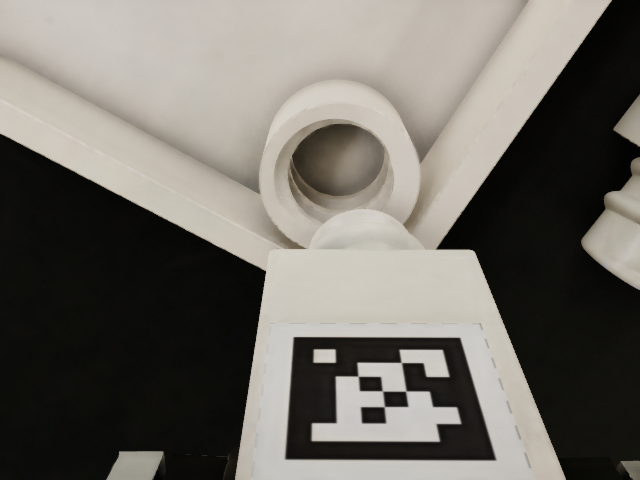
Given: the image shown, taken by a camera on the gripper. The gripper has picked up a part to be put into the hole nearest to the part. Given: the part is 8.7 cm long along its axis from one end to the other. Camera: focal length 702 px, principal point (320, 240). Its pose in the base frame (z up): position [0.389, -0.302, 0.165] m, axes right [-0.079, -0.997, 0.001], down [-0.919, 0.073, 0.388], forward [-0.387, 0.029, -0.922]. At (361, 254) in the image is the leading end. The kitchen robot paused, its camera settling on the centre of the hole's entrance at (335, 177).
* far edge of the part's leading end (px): (365, 300)
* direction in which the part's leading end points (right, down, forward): [0.01, -0.46, 0.89]
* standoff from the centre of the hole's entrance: 13.4 mm
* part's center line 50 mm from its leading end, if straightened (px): (384, 421)
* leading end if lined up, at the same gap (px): (337, 200)
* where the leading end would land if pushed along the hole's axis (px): (357, 228)
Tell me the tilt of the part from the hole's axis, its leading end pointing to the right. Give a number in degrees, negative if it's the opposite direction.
+1
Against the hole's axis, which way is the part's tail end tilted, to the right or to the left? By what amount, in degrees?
left, 1°
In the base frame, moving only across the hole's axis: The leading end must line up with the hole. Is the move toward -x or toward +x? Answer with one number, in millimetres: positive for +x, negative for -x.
+11.2
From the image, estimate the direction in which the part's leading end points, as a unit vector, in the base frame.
[0.08, -0.01, -1.00]
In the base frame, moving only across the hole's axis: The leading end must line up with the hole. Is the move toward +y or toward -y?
+y
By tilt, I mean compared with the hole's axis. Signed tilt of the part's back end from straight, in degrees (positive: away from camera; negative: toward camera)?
+4°
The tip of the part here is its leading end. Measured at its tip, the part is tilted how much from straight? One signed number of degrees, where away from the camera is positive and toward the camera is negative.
-4°
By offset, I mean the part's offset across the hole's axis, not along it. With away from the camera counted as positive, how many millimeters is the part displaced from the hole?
11.4 mm
